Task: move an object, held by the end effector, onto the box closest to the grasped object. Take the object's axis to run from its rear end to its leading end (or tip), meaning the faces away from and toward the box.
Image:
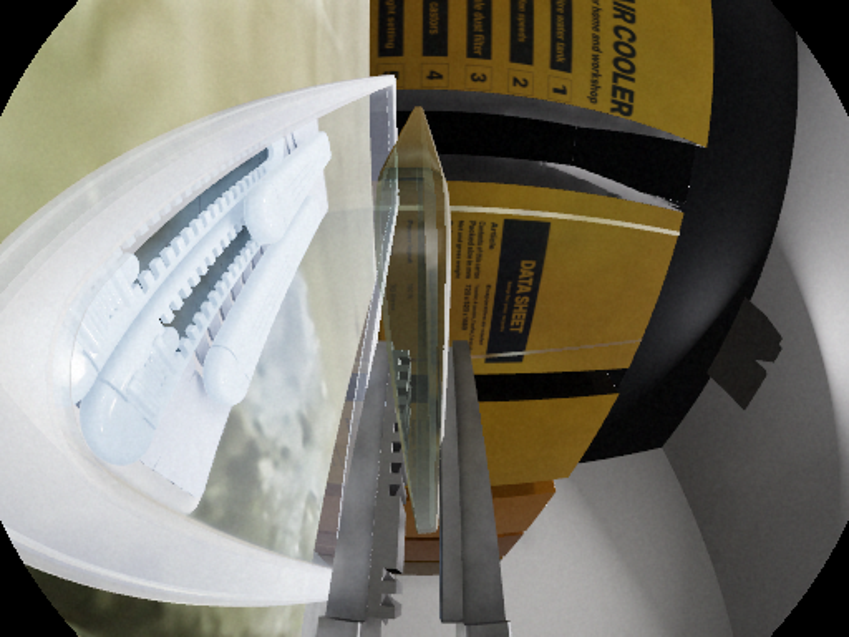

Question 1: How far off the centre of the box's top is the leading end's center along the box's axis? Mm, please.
17.9 mm
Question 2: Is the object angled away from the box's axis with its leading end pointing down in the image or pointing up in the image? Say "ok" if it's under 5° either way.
ok
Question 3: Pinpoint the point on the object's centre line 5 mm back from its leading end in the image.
[423, 218]
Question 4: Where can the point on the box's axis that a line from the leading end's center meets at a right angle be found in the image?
[412, 209]
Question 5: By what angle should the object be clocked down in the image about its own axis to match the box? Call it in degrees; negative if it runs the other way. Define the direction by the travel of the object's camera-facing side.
5
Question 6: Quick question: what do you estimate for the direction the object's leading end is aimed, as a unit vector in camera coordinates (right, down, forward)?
[-1.00, 0.02, 0.00]
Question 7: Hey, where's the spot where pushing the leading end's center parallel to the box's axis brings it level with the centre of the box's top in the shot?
[381, 218]
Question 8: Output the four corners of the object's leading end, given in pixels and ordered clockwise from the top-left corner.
[414, 106], [417, 221], [417, 538], [367, 189]
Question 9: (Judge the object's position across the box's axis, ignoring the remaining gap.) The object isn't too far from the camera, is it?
Yes, it is.
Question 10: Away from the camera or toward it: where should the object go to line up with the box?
Toward it
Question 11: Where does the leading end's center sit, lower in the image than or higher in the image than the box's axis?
Lower
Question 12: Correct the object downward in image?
No
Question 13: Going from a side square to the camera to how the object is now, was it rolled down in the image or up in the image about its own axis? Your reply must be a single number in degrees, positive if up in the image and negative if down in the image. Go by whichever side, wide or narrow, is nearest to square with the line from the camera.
-21
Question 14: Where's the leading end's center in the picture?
[414, 218]
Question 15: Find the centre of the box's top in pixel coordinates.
[373, 209]
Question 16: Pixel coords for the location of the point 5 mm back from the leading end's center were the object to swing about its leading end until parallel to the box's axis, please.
[423, 218]
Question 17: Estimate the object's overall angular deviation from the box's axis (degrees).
2°
